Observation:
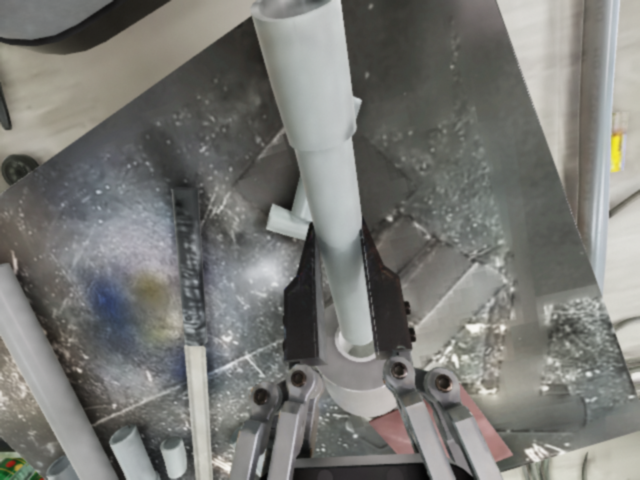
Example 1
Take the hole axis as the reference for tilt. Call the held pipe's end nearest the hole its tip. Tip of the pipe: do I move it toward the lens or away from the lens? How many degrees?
Away from the lens, 4.7°
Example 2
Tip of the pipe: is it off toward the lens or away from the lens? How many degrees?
Toward the lens, 4.7°
